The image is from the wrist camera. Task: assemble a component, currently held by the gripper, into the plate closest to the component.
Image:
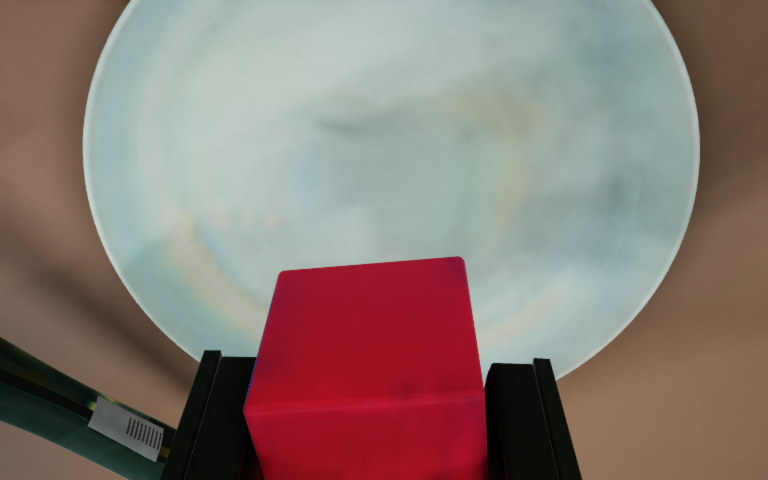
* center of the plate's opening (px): (388, 216)
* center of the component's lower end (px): (380, 331)
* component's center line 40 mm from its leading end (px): (376, 443)
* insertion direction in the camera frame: [0.02, -0.54, 0.84]
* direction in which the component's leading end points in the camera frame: [0.02, -0.53, 0.85]
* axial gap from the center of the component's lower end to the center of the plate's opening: 30 mm
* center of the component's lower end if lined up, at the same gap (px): (387, 273)
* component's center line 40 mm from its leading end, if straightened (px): (376, 445)

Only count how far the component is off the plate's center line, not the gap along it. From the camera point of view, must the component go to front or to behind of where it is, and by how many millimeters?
To front, 20 mm

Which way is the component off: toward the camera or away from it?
Away from the camera, 20 mm.

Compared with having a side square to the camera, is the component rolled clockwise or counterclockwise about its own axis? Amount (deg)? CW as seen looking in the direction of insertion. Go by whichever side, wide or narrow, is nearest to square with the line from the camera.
counterclockwise, 8.0°

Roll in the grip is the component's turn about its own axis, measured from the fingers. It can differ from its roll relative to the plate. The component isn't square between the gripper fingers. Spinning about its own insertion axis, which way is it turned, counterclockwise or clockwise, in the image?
counterclockwise

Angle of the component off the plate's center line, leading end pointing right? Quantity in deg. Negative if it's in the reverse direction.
0.1
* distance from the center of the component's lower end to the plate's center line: 20 mm
